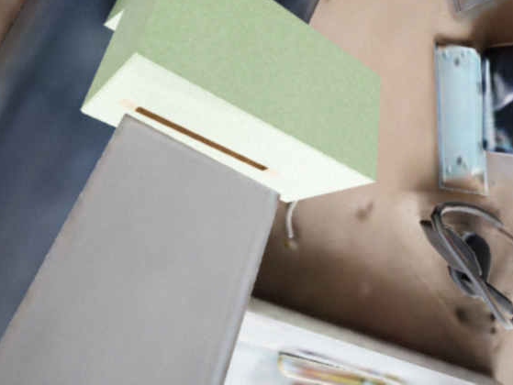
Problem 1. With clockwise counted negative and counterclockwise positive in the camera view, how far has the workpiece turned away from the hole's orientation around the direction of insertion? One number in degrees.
+11°
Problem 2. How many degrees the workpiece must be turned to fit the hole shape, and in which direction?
11° clockwise
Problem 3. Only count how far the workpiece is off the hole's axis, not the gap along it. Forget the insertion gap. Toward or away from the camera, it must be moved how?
Away from the camera
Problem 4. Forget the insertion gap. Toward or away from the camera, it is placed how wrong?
Too much toward the camera
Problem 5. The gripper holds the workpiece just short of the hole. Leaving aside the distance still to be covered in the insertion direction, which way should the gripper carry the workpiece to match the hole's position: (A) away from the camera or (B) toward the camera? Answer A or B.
A
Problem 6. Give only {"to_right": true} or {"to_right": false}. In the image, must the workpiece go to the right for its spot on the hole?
{"to_right": false}
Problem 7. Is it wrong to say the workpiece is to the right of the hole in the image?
No
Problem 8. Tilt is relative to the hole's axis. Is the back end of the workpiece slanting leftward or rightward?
It slants leftward.
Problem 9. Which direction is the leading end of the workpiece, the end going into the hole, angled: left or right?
right
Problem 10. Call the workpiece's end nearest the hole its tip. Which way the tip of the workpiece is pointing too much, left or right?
It points too much to the right.
